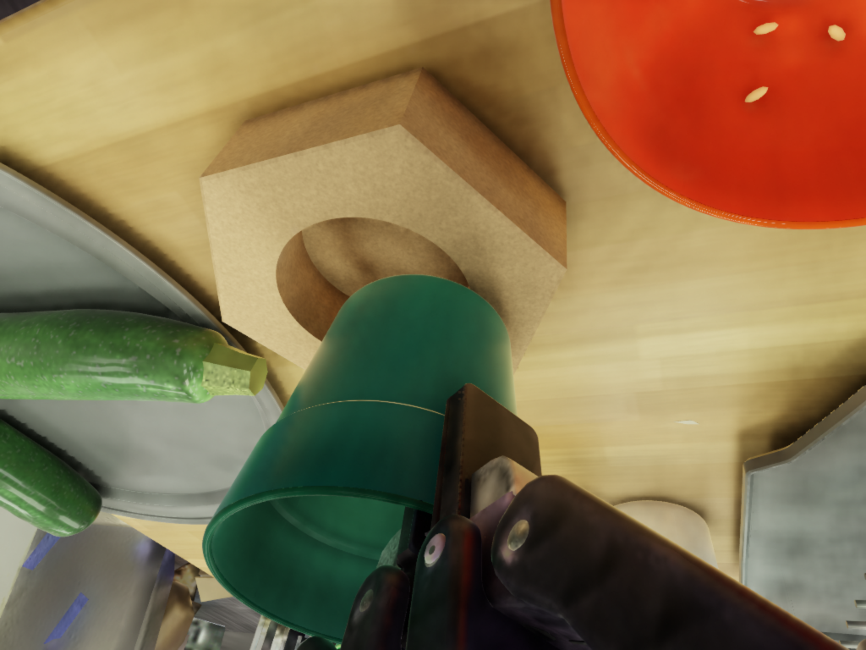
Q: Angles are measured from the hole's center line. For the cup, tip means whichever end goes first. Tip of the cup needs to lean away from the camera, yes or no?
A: No
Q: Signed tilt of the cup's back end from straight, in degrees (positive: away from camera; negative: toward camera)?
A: -7°
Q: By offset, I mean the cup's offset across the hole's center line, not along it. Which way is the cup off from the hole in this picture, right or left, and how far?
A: Right, 19.2 mm
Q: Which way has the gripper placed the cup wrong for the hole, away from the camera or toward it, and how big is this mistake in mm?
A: Away from the camera, 8.1 mm.
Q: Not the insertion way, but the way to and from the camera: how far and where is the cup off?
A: 8.1 mm too far from the camera
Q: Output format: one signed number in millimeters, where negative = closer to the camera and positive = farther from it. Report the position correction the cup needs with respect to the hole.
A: -8.1
